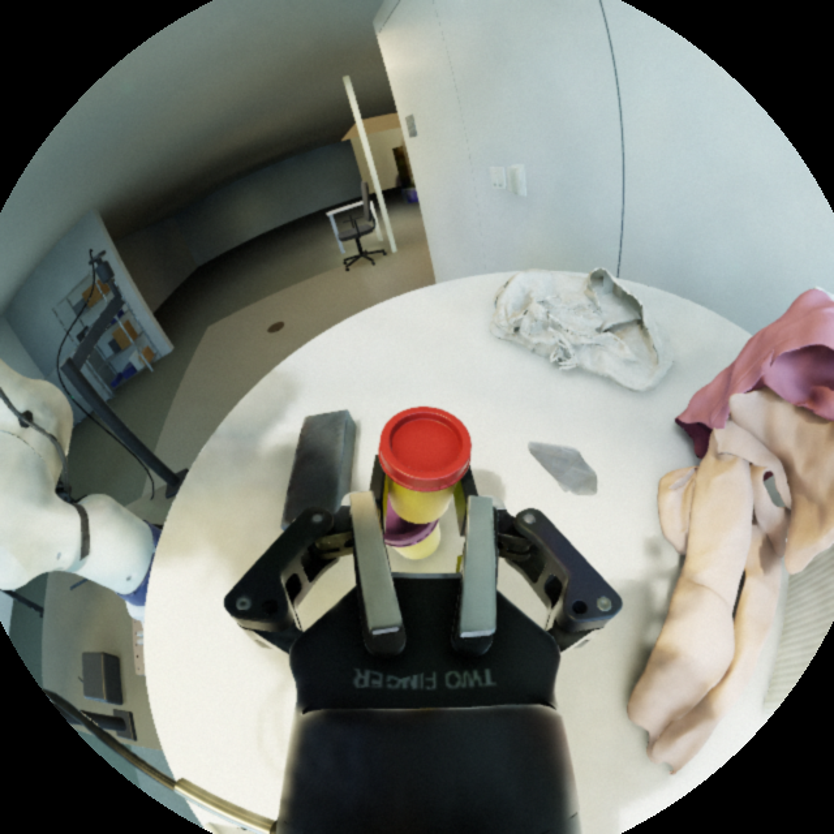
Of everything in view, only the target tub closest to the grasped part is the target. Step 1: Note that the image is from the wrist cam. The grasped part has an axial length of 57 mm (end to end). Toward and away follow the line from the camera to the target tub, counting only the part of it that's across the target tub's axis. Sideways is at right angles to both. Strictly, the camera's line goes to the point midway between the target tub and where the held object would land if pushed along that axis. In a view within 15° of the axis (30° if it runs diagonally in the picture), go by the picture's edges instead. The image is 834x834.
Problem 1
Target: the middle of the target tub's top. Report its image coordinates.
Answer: [399, 506]

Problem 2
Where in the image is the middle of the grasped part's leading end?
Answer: [419, 496]

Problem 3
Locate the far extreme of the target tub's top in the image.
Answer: [387, 478]

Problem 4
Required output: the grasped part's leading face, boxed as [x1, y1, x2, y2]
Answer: [389, 471, 449, 524]

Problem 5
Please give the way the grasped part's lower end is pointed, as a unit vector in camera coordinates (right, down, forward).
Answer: [-0.04, 0.66, 0.75]

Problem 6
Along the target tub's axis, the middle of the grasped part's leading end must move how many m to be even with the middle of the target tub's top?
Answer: 0.0083 m

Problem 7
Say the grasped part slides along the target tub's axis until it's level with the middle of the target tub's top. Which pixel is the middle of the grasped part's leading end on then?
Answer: [422, 502]

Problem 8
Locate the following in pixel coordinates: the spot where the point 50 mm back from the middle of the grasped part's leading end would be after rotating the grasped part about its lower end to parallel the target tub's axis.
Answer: [399, 446]

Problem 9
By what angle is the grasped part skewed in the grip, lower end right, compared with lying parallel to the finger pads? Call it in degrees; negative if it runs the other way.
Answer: -0.9

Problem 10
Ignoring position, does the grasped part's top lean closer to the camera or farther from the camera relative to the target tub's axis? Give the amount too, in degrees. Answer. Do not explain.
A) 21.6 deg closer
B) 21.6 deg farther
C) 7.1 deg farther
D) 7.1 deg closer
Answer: D

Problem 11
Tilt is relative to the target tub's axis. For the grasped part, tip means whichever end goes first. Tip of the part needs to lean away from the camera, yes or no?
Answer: No

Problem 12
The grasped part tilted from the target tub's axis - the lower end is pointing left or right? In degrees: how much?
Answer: left, 11.9 deg

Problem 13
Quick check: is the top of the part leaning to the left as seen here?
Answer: No.
